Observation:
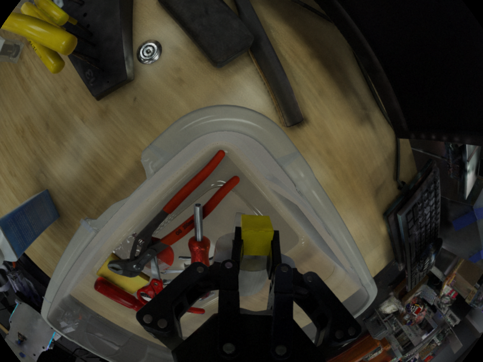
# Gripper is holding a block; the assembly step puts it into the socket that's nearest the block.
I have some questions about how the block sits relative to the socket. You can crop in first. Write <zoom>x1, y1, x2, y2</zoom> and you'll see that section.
<zoom>210, 210, 310, 310</zoom>
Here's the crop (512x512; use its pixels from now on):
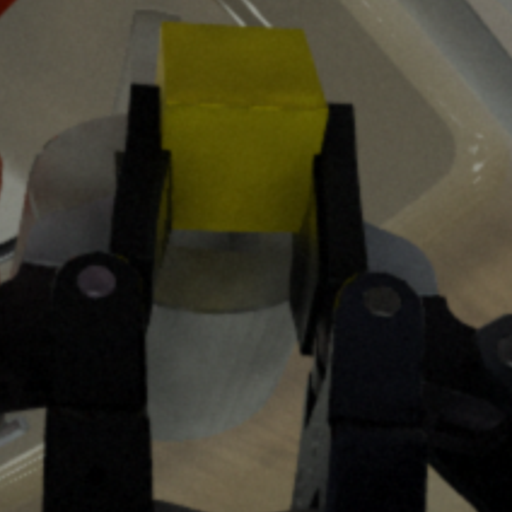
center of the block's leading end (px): [222, 184]
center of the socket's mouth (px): [185, 200]
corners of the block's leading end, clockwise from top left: [149, 138], [283, 144], [303, 234], [152, 229]
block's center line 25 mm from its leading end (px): [240, 63]
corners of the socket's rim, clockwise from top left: [114, 150], [242, 166], [262, 254], [118, 239]
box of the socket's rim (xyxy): [114, 150, 262, 254]
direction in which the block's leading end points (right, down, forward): [-0.09, 0.94, 0.33]
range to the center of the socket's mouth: 19.2 cm
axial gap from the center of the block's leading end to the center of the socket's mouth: 12.7 mm
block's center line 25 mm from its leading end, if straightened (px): [259, 64]
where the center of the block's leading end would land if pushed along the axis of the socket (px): [205, 238]
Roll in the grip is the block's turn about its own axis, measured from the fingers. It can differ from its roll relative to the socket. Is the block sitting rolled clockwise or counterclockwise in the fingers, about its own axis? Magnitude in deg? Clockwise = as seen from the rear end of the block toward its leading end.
counterclockwise, 5°
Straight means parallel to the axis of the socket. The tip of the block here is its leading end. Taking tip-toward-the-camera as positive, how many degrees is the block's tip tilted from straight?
-2 degrees
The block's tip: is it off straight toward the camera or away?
Away, by 2°.
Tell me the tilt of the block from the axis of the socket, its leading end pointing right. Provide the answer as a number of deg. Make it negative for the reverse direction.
+7
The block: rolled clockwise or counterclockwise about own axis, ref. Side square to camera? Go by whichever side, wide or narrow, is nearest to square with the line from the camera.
counterclockwise
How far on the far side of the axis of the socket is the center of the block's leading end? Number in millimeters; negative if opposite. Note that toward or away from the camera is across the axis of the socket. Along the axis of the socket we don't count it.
-9.2
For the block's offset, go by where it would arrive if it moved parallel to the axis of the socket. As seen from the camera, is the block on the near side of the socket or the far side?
near
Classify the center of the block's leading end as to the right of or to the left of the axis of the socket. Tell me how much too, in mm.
right, 5.6 mm
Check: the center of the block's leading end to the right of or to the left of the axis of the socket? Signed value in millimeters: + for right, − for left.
+5.6
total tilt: 7°
